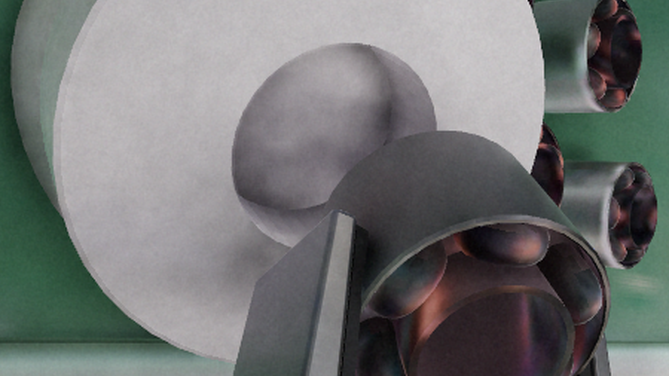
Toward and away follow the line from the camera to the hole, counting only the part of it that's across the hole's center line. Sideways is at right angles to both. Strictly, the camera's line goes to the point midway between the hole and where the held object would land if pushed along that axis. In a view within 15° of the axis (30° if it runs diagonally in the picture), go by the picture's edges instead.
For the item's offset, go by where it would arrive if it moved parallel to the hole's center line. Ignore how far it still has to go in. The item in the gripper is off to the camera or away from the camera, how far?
Away from the camera, 14 mm.
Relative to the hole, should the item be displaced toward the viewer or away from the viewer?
Toward the viewer
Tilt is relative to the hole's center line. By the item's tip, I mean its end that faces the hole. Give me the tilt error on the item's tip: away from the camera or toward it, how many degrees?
Away from the camera, 8°
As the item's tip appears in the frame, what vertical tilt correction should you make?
Tip tilted down
